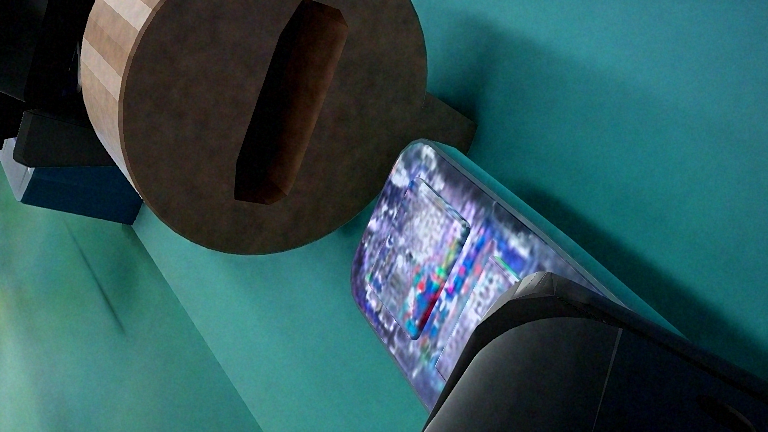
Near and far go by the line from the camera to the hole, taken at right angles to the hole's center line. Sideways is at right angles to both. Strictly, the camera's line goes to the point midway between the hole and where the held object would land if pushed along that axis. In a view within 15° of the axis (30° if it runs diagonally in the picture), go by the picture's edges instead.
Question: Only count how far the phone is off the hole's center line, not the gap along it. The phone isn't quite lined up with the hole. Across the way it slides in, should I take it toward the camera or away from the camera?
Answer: toward

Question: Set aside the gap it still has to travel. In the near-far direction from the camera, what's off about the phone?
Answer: It's too far from the camera.

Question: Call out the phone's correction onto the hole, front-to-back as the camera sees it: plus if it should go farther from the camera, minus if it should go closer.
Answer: -32 mm

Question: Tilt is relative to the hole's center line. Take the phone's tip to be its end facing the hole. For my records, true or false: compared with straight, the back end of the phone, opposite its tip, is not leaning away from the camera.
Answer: True

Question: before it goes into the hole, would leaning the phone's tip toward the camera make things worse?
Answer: no

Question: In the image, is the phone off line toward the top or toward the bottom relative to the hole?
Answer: Toward the bottom

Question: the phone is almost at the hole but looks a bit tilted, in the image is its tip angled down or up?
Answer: its tip is angled up.

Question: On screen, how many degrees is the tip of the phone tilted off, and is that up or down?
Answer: 5°, up

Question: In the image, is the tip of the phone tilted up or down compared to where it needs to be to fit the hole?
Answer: up
